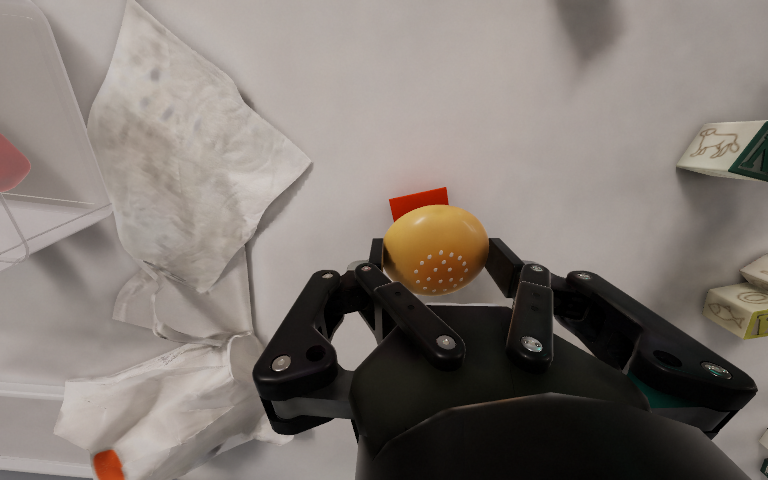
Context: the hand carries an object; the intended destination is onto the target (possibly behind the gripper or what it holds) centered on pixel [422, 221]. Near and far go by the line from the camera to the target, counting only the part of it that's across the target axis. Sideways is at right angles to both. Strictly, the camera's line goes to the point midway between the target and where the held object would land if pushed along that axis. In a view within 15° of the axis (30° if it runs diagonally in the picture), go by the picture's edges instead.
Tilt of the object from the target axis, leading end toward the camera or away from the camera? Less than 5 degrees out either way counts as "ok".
Toward

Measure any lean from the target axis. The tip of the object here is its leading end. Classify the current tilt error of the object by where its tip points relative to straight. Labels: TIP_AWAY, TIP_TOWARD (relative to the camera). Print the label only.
TIP_TOWARD

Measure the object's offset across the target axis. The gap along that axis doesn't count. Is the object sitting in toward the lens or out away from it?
out

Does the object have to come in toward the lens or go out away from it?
in
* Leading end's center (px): (433, 252)
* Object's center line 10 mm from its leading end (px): (435, 261)
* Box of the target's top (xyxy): [388, 186, 454, 252]
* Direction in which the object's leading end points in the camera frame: [0.01, -0.56, 0.83]
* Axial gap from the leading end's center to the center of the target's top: 0.0081 m
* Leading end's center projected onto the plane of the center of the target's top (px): (431, 247)
